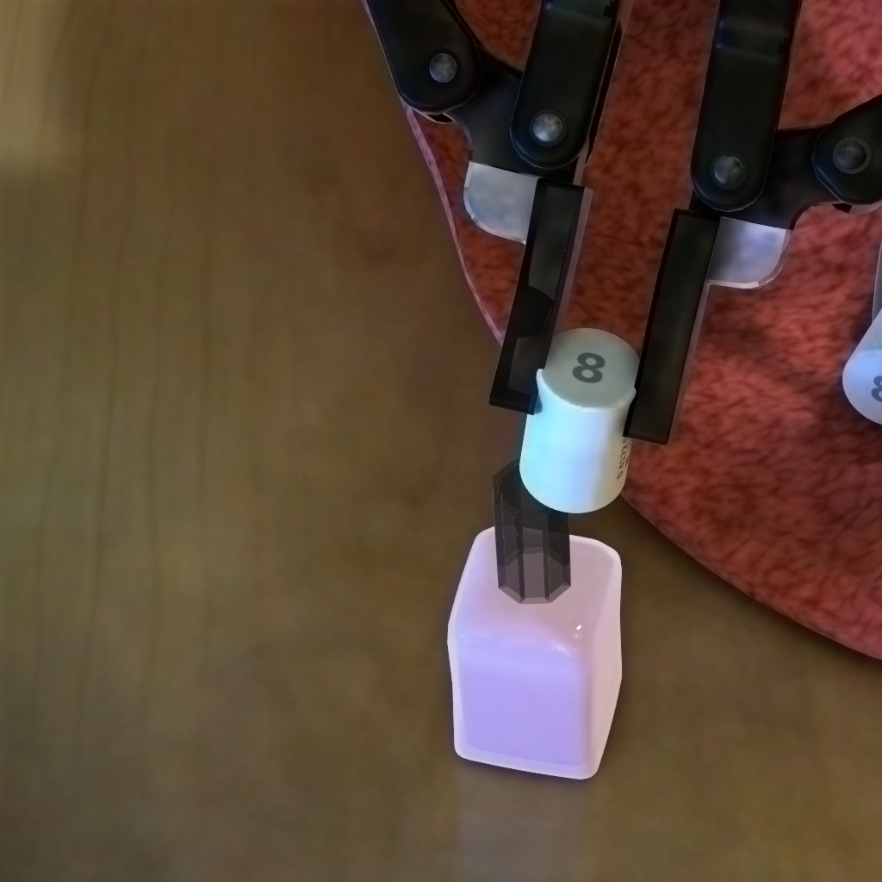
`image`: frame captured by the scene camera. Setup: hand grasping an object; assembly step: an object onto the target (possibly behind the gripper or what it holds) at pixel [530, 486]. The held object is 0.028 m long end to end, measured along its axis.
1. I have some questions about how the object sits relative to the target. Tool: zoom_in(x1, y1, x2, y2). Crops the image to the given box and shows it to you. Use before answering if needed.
zoom_in(390, 340, 680, 630)
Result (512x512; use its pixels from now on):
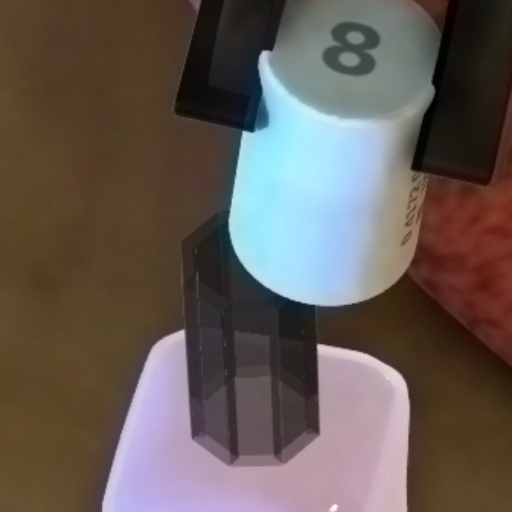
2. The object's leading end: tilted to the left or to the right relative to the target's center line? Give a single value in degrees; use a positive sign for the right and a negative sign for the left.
-6.2
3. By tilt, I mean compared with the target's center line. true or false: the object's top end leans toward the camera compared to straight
true
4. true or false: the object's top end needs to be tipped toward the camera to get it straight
false
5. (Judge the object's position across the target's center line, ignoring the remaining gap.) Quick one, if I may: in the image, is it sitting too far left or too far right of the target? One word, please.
right
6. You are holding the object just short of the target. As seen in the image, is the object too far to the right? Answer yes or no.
Yes
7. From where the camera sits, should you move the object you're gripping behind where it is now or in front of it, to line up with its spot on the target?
Behind
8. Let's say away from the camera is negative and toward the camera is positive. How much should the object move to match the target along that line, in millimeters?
-2.2 mm
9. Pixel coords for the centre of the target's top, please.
(248, 259)
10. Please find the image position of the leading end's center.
(322, 230)
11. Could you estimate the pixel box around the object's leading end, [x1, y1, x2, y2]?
[229, 155, 416, 307]
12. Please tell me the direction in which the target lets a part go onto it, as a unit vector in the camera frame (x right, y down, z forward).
[0.05, 0.66, 0.75]
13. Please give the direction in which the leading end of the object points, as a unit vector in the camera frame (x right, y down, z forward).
[-0.06, 0.60, 0.80]
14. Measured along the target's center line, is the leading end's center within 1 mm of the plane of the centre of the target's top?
No
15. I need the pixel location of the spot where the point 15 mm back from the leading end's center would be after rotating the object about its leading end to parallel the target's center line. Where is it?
(320, 123)
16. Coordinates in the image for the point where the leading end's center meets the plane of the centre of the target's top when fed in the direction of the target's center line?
(323, 275)
